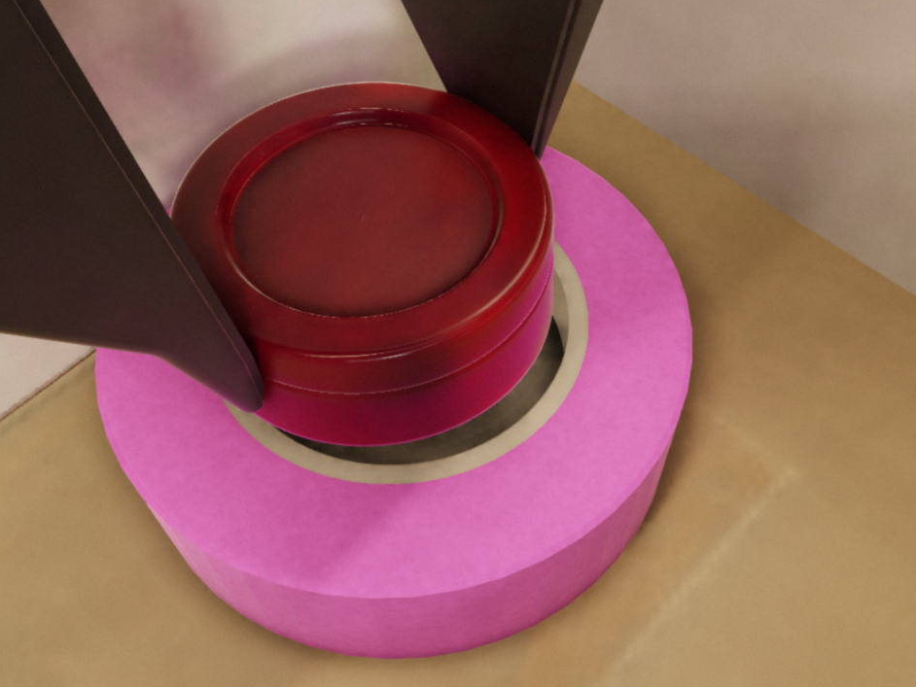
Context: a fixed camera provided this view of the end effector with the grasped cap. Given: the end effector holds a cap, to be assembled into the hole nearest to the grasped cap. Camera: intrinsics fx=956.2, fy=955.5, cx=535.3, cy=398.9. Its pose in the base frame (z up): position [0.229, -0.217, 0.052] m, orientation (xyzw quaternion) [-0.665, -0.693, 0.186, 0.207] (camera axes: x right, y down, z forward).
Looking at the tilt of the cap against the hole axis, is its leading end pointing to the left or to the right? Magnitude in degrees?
right, 1 degree

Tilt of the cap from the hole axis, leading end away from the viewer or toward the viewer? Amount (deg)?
toward, 1 degree

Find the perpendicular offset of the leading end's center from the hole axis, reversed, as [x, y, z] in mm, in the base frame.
[-2.5, 1.8, 0.0]

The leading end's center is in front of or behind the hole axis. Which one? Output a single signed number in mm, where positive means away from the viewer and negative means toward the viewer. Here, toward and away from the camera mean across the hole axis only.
-2.0

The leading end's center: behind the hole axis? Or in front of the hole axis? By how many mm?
in front, 2.0 mm

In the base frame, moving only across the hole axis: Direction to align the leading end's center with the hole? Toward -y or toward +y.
+y
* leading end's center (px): [379, 297]
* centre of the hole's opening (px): [400, 315]
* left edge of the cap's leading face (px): [202, 322]
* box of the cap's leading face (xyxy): [202, 174, 552, 447]
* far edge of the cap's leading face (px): [362, 175]
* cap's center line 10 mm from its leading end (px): [369, 245]
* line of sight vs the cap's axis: 40 degrees
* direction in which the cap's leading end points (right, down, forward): [-0.02, 0.54, 0.84]
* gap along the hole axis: 7.0 mm
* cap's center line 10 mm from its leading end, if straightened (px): [371, 245]
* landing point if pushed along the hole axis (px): [384, 329]
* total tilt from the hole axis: 1 degree
